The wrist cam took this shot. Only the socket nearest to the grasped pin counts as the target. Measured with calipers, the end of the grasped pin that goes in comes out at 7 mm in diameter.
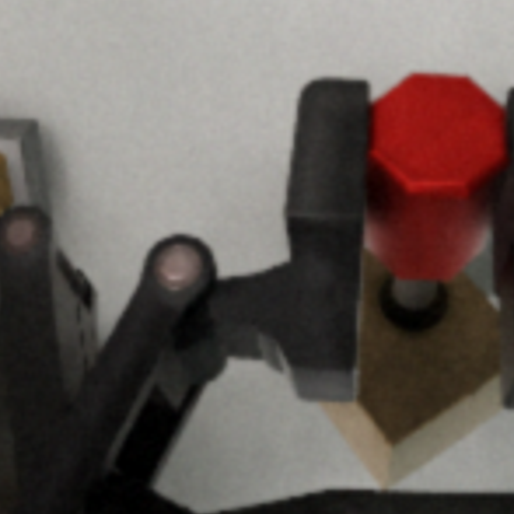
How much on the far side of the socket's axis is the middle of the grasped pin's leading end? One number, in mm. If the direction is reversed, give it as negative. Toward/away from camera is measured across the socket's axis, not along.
0.1
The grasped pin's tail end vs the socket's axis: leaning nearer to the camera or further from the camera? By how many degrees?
nearer, 9°
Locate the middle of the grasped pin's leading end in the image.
(413, 292)
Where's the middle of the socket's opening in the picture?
(413, 299)
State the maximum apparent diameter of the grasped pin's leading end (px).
41 px
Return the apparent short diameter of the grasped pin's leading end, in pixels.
38 px
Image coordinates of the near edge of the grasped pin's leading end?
(410, 311)
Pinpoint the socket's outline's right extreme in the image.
(448, 304)
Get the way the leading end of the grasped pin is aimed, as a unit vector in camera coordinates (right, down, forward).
[-0.06, 0.49, 0.87]
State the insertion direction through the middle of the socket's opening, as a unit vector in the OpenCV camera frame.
[-0.08, 0.62, 0.78]
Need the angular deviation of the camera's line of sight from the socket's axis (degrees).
28°
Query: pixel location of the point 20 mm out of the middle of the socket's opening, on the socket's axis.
(423, 237)
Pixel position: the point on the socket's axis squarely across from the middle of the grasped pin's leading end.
(414, 293)
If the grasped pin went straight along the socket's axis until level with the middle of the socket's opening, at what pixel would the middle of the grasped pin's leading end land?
(412, 298)
